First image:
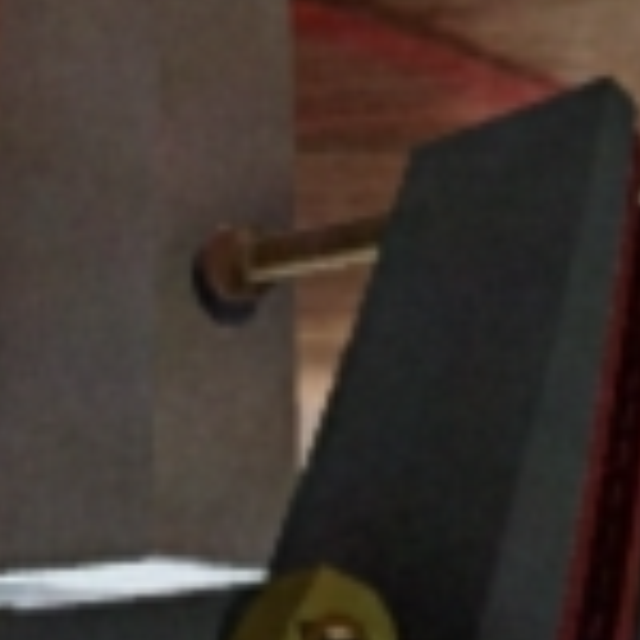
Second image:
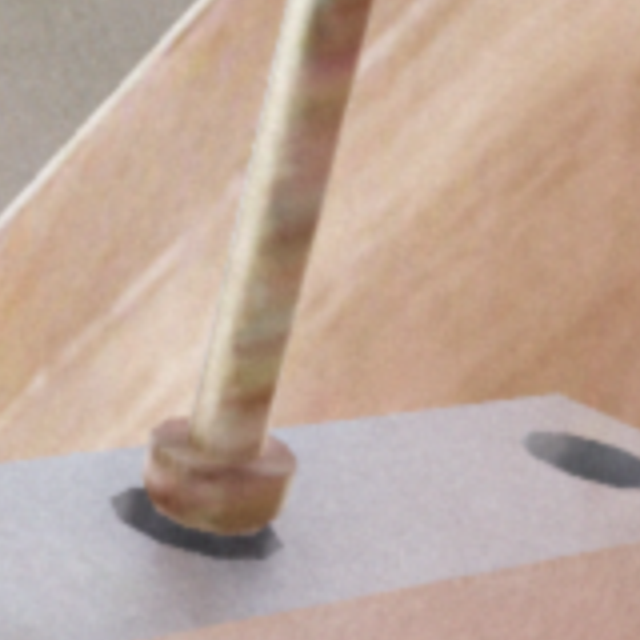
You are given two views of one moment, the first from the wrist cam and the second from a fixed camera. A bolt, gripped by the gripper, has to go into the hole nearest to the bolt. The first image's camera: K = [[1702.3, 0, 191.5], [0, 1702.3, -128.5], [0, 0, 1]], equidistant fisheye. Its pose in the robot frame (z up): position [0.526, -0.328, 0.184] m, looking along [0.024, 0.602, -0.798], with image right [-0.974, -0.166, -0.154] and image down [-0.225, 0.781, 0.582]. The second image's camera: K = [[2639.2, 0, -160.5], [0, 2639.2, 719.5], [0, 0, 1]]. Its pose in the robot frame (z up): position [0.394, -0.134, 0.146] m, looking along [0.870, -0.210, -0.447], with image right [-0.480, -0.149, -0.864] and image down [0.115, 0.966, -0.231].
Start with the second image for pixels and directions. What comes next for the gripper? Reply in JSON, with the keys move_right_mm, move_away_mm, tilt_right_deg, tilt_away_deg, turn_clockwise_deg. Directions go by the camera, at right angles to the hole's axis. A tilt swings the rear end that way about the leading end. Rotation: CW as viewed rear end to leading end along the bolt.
{"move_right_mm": -0.5, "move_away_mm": -1.8, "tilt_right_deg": 2, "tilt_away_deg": 4, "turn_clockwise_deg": 0}
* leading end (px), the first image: [224, 265]
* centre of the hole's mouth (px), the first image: [226, 281]
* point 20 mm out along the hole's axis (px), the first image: [355, 243]
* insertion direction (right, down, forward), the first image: [-0.65, 0.36, 0.66]
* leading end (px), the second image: [209, 508]
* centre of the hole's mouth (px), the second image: [196, 522]
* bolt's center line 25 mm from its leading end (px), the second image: [309, 94]
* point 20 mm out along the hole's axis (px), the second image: [291, 192]
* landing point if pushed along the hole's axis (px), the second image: [207, 515]
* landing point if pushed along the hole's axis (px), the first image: [222, 265]

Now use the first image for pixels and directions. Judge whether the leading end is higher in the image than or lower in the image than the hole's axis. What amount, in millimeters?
higher, 2 mm

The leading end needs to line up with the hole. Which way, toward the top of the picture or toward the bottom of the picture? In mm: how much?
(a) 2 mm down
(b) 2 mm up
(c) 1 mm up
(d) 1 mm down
a
